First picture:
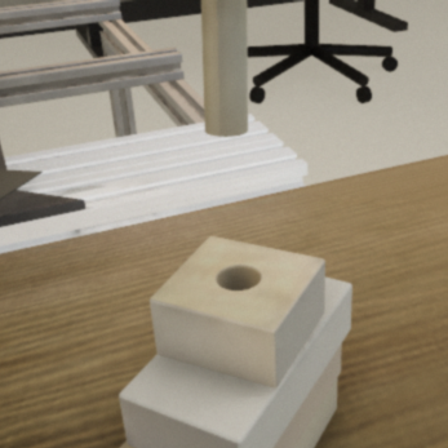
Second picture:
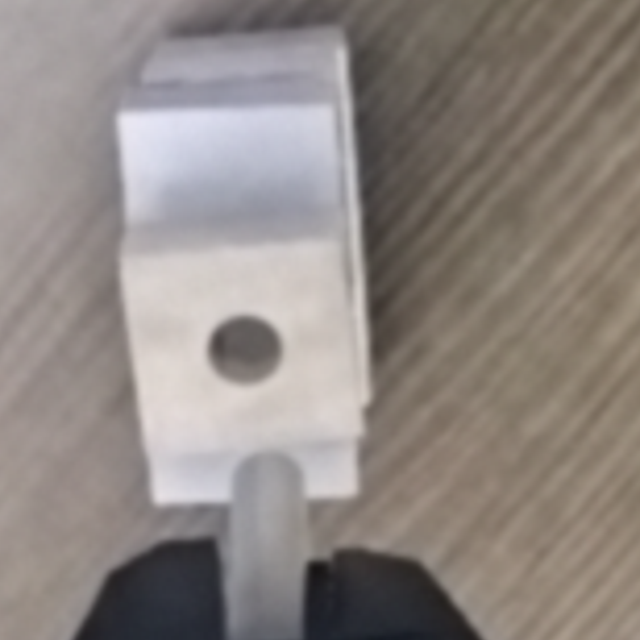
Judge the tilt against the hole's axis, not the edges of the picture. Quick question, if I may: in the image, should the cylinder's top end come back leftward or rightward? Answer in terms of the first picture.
It should come back 3° leftward.

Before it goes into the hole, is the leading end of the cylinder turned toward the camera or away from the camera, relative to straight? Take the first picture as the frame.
toward

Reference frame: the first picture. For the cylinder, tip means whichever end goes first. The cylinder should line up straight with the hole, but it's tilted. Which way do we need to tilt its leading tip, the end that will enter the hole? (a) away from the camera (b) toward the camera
a

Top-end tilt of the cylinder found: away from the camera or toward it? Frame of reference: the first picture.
The top end is tilted 7° away from the camera.

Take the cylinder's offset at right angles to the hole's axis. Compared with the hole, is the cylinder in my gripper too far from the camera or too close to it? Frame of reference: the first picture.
It's too far from the camera.

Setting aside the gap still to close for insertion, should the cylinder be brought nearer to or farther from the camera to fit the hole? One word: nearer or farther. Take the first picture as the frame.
nearer

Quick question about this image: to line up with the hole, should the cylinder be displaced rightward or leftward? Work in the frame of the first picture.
It should be displaced rightward.

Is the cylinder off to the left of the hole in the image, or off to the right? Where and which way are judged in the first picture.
It's off to the left.
